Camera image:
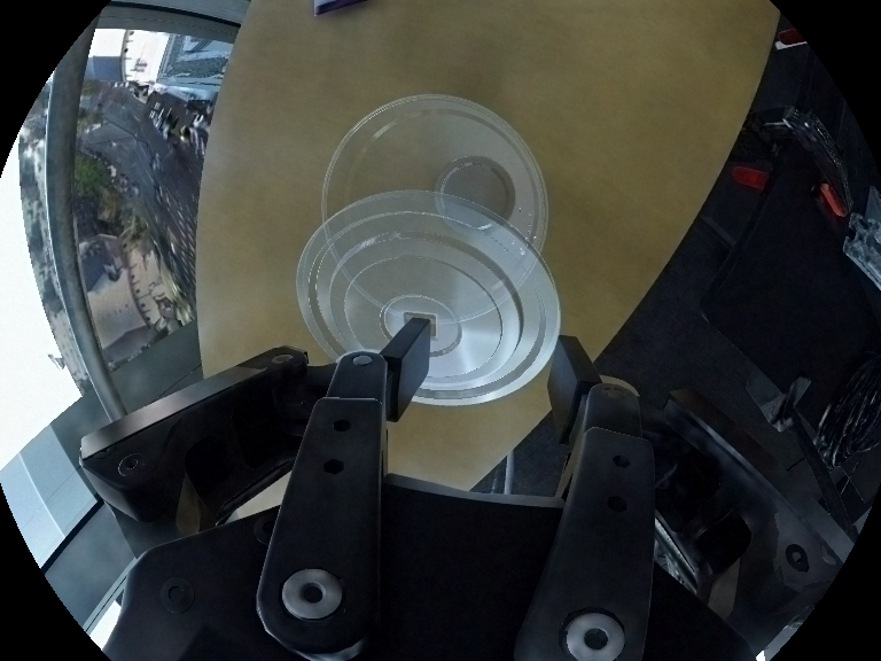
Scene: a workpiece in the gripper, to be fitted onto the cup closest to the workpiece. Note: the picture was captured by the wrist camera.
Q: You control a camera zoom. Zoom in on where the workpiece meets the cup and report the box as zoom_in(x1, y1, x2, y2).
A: zoom_in(180, 10, 730, 560)
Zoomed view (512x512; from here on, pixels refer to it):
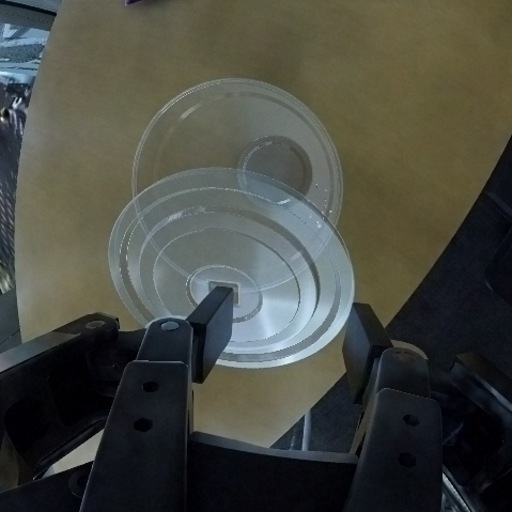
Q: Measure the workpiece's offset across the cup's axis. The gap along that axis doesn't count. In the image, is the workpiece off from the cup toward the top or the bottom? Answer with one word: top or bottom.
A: bottom
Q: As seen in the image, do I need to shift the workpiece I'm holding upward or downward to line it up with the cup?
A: upward
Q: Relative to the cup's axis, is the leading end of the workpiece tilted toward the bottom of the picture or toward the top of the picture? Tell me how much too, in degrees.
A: 16 deg up
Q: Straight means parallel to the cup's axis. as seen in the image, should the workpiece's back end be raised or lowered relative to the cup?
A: it should be raised.
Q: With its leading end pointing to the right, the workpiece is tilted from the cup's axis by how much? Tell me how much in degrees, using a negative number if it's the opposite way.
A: -5
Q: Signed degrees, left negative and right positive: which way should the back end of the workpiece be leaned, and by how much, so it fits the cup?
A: -5°
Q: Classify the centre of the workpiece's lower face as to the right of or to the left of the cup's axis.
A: right
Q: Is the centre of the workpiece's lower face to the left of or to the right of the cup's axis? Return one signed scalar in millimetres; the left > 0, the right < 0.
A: -5.5
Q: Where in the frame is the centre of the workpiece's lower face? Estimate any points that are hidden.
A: (226, 287)
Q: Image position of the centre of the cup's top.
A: (225, 189)
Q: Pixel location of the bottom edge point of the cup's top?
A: (227, 292)
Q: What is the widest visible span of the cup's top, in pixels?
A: 218
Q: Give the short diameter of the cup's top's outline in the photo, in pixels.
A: 209
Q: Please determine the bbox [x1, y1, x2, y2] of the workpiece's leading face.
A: [115, 167, 352, 359]
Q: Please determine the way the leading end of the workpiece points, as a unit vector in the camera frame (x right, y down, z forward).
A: [0.18, -0.68, 0.71]
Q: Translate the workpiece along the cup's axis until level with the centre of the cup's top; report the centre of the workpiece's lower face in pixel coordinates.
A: (238, 270)
